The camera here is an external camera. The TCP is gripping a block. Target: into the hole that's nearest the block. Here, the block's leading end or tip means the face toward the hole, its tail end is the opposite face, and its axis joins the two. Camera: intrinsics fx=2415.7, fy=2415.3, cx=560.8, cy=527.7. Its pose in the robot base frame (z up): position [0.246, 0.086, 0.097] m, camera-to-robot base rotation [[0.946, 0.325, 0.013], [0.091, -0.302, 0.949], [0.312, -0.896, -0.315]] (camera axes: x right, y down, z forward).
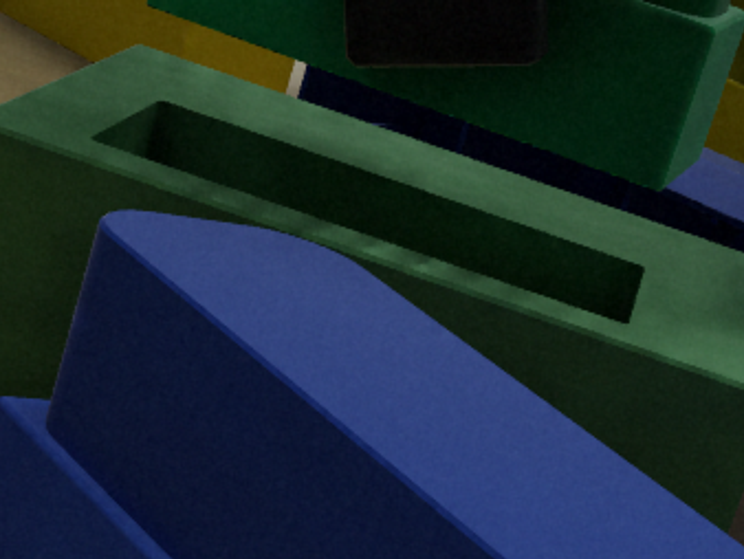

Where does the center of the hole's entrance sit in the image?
(382, 206)
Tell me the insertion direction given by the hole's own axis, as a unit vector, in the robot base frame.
[0.00, 0.00, -1.00]
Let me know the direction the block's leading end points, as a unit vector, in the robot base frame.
[0.00, 0.00, -1.00]
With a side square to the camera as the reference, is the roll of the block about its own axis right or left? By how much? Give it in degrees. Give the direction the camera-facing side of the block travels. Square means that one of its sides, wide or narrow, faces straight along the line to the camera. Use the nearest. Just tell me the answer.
12.0° left
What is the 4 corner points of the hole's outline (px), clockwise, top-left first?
(87, 138), (160, 99), (645, 266), (628, 325)
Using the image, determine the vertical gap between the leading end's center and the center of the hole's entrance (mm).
16
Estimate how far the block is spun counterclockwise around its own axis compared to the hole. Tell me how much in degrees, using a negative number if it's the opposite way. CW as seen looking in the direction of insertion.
-6.5
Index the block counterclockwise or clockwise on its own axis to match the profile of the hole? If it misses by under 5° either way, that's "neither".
counterclockwise
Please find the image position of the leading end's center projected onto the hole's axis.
(421, 79)
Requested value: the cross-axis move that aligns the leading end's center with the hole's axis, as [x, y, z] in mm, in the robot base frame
[-1.6, 1.1, 0.0]
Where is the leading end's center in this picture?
(432, 85)
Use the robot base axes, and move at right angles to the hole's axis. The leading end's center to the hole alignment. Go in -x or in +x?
-x
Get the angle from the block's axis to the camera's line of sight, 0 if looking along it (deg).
80.8
